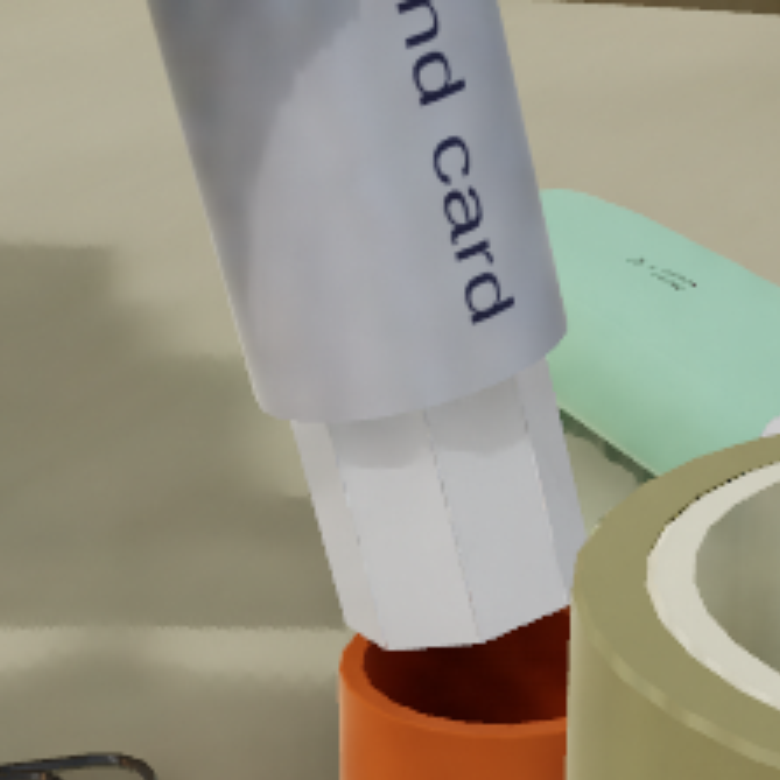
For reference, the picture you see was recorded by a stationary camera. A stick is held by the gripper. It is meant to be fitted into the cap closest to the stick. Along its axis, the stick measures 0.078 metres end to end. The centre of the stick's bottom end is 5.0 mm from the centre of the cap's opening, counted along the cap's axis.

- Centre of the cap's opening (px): [496, 661]
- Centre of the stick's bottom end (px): [468, 593]
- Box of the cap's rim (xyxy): [361, 605, 632, 724]
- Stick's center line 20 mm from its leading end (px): [398, 310]
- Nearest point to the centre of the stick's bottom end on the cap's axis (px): [497, 594]
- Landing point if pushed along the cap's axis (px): [468, 660]
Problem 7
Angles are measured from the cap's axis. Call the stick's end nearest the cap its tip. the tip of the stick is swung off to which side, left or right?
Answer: right
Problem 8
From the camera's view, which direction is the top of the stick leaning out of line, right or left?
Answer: Left
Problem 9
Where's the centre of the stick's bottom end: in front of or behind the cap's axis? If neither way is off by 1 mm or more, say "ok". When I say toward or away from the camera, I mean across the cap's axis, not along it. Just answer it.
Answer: ok
